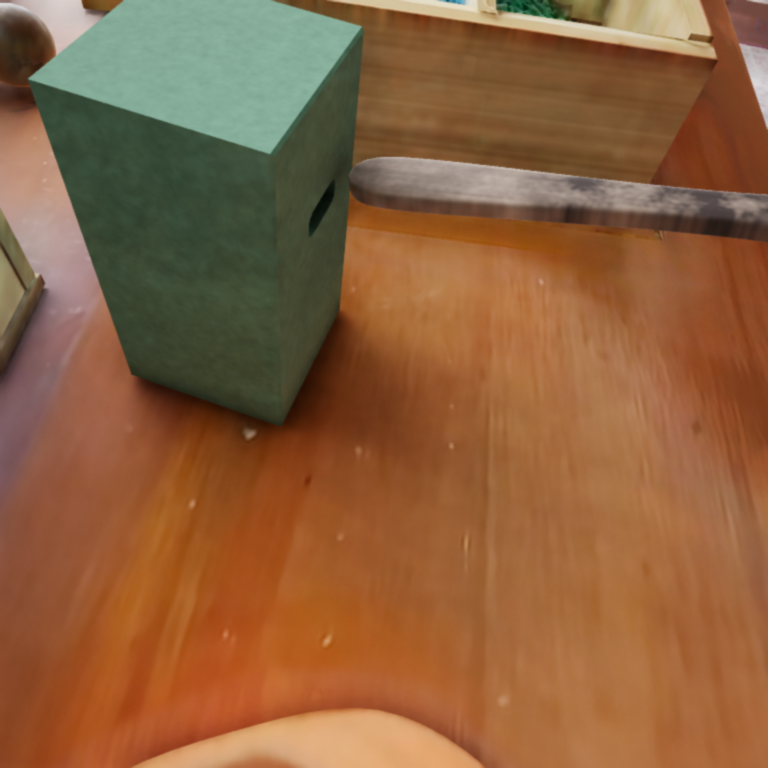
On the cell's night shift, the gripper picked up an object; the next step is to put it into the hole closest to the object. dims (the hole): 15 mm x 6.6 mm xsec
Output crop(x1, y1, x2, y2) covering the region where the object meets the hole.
crop(270, 0, 630, 360)
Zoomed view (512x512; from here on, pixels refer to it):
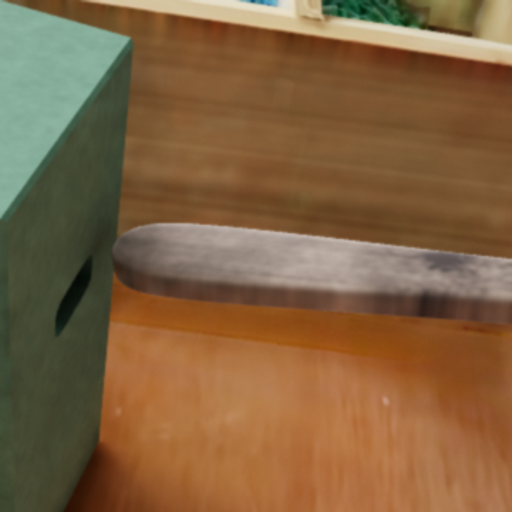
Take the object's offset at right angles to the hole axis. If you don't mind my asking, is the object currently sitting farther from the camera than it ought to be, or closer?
farther
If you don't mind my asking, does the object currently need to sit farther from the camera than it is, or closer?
closer
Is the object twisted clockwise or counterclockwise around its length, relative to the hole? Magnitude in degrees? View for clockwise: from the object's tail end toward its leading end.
counterclockwise, 1 deg
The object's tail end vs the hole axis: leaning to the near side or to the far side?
near side
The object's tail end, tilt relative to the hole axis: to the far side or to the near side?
near side
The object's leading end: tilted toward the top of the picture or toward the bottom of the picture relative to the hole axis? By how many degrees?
down, 10 deg
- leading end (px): (116, 254)
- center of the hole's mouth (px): (74, 295)
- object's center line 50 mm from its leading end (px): (455, 286)
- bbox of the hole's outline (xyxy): [55, 254, 92, 337]
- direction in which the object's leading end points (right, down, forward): [-0.94, -0.18, 0.28]
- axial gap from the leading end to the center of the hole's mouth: 0.0032 m
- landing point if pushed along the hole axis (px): (95, 247)
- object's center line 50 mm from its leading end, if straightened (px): (435, 353)
